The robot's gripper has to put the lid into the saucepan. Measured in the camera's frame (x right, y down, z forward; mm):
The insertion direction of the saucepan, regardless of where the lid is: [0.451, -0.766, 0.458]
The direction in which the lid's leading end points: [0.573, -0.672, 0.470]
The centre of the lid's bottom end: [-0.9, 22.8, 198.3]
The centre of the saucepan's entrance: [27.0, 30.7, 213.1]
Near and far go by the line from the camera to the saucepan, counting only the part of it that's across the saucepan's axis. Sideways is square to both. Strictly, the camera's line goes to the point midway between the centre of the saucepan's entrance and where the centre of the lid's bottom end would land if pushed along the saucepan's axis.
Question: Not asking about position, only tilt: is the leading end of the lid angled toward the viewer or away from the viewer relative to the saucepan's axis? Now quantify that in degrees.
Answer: Away, 2.3°
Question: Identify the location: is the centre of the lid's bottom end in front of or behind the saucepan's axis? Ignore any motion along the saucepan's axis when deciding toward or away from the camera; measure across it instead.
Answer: In front
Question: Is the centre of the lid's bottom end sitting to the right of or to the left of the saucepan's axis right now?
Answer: Left
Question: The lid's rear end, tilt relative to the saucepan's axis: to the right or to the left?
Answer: Left
